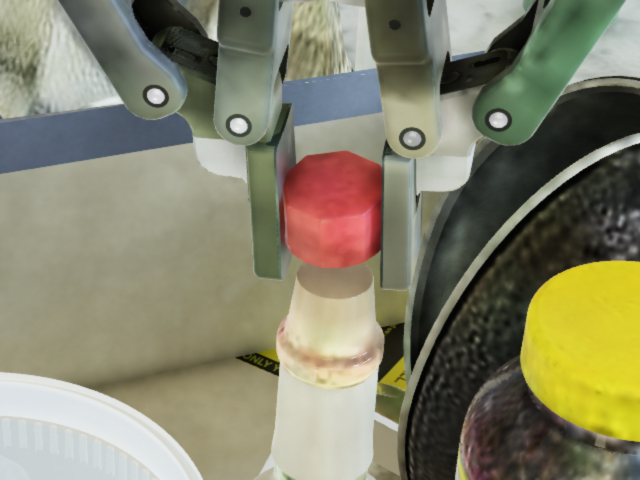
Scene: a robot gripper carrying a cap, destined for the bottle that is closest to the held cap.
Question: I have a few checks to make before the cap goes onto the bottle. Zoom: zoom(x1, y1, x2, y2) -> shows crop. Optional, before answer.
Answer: zoom(210, 140, 420, 350)
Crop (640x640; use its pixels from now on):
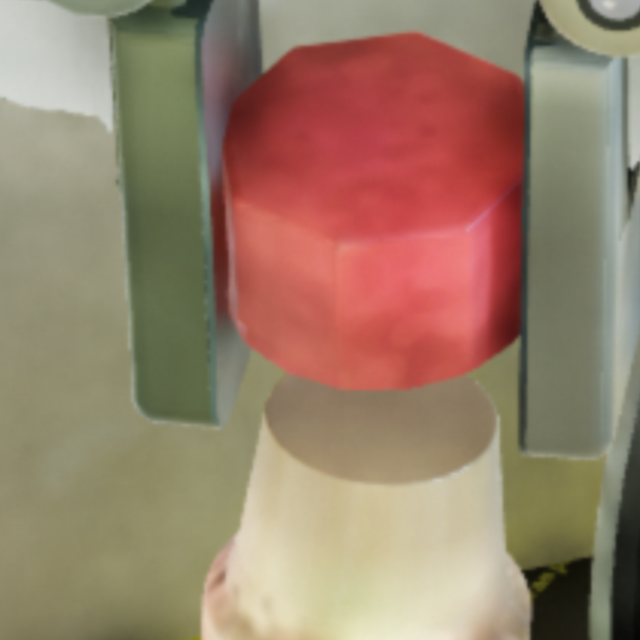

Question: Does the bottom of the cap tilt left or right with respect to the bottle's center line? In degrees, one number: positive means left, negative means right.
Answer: -4

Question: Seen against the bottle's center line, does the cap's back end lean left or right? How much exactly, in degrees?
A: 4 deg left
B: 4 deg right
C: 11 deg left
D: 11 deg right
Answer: A

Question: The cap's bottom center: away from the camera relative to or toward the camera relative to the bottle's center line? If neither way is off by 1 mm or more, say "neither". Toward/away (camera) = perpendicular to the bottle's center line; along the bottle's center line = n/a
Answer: Toward

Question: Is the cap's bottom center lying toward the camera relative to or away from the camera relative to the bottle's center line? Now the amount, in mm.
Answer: Toward, 2.3 mm

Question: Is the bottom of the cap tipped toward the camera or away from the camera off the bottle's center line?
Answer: Away

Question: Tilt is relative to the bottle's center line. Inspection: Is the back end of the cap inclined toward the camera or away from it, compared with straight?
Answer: The back end is inclined 7° toward the camera.
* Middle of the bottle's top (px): (382, 415)
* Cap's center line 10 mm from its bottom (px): (380, 180)
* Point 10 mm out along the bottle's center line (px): (389, 309)
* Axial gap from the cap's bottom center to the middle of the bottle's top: 14.1 mm
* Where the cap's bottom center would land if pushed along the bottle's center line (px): (372, 432)
